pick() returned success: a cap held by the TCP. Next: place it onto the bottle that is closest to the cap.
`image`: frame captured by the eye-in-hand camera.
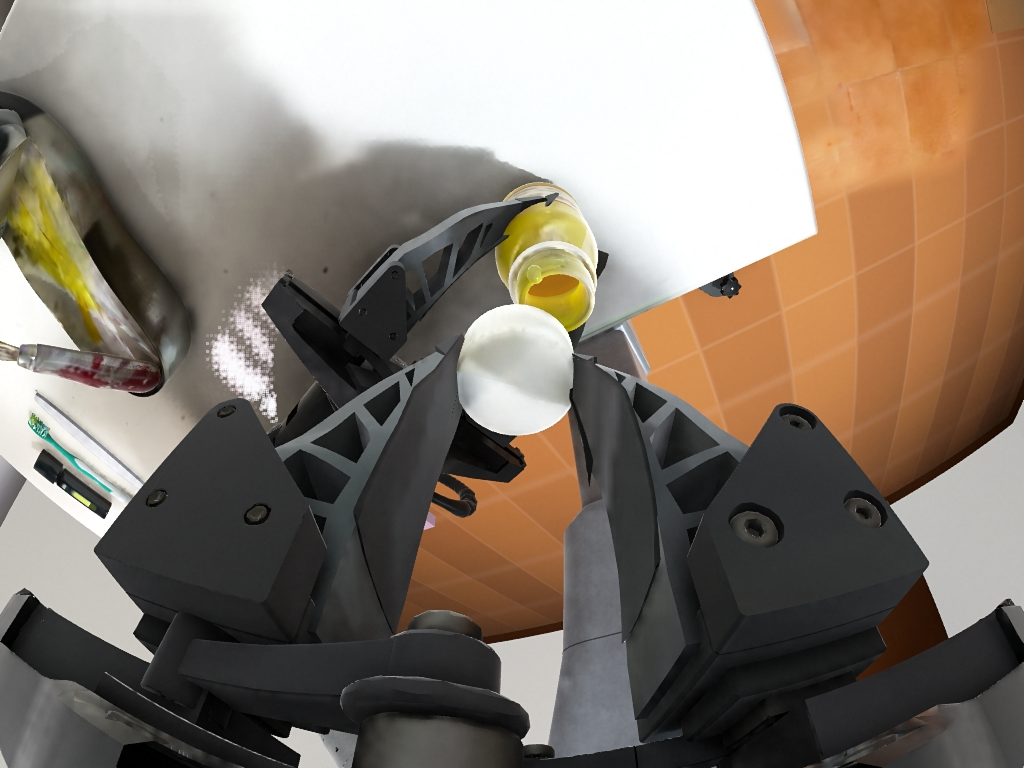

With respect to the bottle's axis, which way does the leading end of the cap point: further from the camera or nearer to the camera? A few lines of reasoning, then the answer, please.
If it were straight, the cap would be seen about 38° from end-on
It's seen about 26° from end-on
Its back end leans 38 - 26 = 12° nearer to the camera, so its leading end points further from the camera
So: Further

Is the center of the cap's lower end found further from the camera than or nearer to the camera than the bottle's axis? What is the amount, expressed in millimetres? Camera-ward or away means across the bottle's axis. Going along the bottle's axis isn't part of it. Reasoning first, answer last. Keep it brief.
Leading end at (516, 357), bottle at (555, 302)
Gap along the axis ≈ 29.6 mm
Pushed straight on, it lands at (513, 302)
Its miss has a component of 5.4 px nearer to the camera
Scale that way ≈ 2.56 px/mm
Offset = 5.4 / 2.56 = 2.1 mm
So: Nearer, 2.1 mm

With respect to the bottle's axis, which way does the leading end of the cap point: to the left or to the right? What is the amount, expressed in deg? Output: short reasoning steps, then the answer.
Leading end at (516, 357)
10 mm back along its center line: (516, 373)
If it were straight, that would be at (518, 380)
The difference has a component of 0.6 px to the left
At about 3.84 px/mm, that's 0.6 / 3.84 = 0.2 mm
Its back end leans asin(0.2 / 10) = 1° that way, so its leading end points to the right
So: Right, 1°

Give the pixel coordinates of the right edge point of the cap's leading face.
(572, 350)

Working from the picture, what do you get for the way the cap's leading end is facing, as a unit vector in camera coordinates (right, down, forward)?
[0.02, -0.48, 0.87]

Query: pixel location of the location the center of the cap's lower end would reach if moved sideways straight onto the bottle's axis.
(566, 356)
